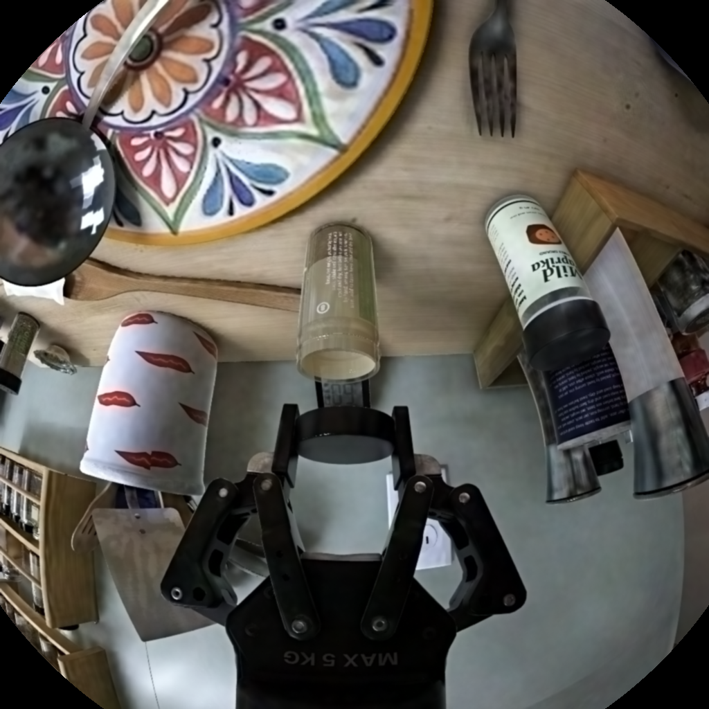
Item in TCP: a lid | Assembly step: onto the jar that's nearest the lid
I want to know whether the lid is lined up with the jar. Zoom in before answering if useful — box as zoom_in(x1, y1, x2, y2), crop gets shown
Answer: zoom_in(260, 320, 430, 490)
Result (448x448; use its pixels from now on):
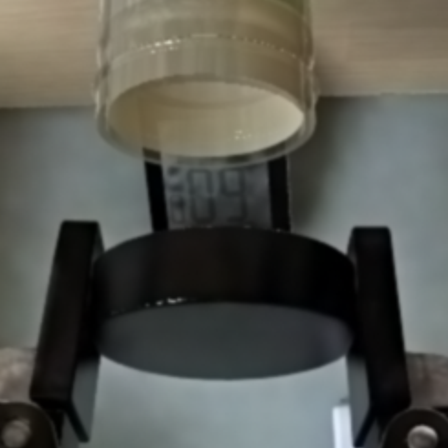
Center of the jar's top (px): (205, 128)
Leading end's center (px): (223, 282)
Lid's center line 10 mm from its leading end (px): (223, 332)
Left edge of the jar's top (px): (95, 128)
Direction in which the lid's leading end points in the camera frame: [-0.01, -0.81, 0.58]
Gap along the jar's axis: 33 mm
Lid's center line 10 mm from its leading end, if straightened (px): (224, 333)
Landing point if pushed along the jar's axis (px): (221, 125)

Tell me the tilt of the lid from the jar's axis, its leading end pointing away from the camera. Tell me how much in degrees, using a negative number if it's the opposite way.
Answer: 9

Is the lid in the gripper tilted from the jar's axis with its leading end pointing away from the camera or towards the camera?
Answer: Away

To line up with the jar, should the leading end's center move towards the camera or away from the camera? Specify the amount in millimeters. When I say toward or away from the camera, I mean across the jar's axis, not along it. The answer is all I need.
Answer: Away, 1 mm

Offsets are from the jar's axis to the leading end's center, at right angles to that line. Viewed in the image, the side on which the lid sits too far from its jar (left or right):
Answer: Right

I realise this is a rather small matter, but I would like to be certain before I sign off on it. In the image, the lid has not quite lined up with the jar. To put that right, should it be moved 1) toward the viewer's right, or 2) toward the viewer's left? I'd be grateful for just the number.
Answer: 2
